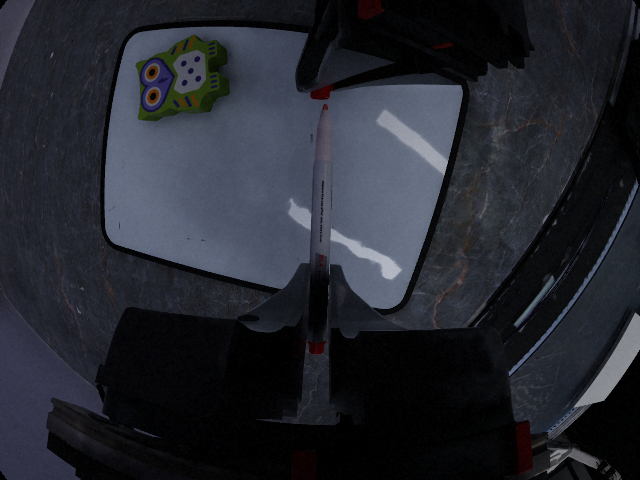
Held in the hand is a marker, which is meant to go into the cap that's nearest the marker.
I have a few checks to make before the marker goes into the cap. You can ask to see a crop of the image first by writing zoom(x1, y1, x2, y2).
zoom(280, 60, 380, 160)
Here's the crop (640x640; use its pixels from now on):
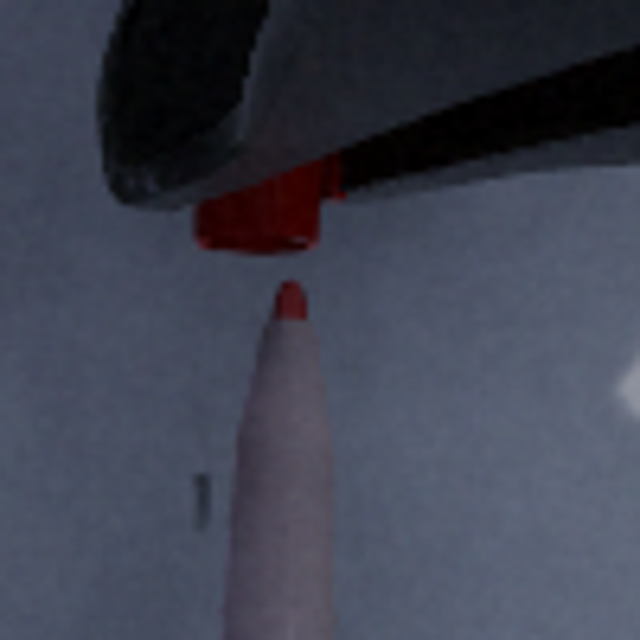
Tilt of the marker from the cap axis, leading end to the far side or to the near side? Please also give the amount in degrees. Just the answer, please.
15° to the far side
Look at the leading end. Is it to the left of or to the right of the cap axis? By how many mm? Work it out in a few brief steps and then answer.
Leading end at [291, 281], cap at [256, 244]
Gap along the axis ≈ 3.8 mm
Pushed straight in, it lands at [292, 238]
Its miss has a component of 36.5 px right
Scale that way ≈ 12.0 px/mm
Offset = 36.5 / 12.0 = 3.0 mm
So: 3.0 mm right
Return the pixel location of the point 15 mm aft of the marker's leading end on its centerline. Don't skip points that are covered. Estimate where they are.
[285, 447]
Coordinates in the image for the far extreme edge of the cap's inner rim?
[256, 253]
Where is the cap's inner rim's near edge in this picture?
[255, 235]
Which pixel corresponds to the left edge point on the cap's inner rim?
[203, 243]
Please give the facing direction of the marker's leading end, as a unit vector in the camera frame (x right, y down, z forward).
[0.04, -1.00, -0.08]
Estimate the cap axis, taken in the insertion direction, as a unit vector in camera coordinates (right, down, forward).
[0.03, -0.94, -0.34]
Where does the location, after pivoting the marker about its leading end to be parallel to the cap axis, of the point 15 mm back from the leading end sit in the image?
[285, 456]
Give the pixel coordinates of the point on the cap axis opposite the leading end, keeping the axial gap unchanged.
[254, 287]
